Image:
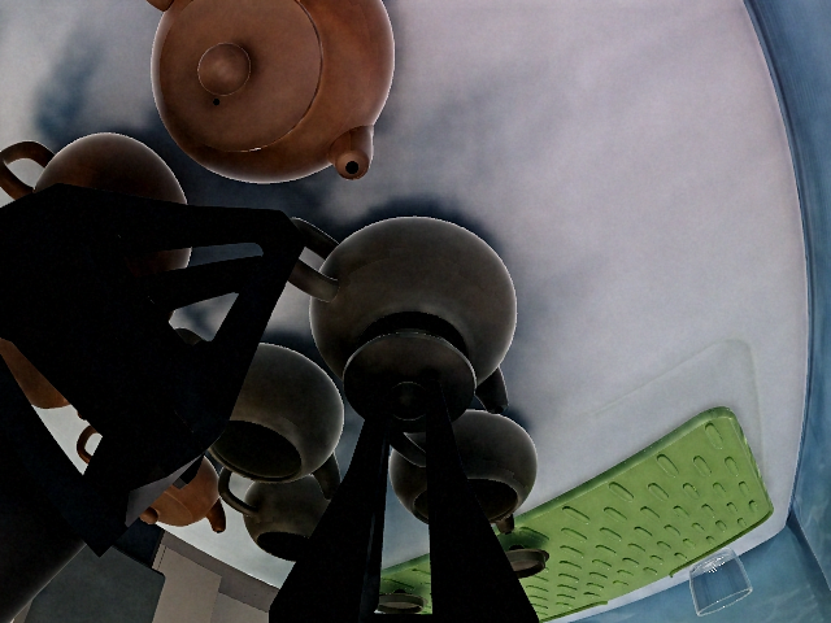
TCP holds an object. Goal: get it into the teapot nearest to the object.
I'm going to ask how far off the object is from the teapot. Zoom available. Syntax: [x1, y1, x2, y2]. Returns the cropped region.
[300, 230, 520, 450]
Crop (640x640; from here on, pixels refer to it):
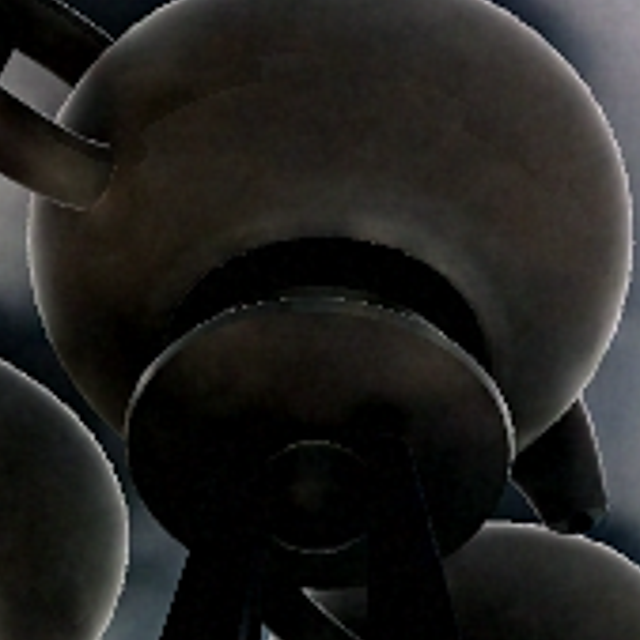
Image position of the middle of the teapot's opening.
(322, 371)
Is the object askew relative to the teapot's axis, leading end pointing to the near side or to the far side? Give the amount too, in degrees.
1.2° to the far side
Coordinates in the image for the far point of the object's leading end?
(316, 509)
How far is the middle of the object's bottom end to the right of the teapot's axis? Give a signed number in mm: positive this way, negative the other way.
0.0
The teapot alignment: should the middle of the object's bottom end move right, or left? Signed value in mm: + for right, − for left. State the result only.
0.0
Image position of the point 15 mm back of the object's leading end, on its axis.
(316, 492)
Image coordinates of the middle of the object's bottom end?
(320, 404)
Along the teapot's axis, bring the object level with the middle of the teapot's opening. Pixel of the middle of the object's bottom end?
(321, 388)
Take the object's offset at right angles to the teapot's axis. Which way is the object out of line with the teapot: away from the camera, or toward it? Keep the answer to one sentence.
It is out of line away from the camera.
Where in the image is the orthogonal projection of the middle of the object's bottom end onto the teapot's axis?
(321, 388)
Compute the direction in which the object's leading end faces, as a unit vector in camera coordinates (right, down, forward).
[0.03, -0.55, 0.84]
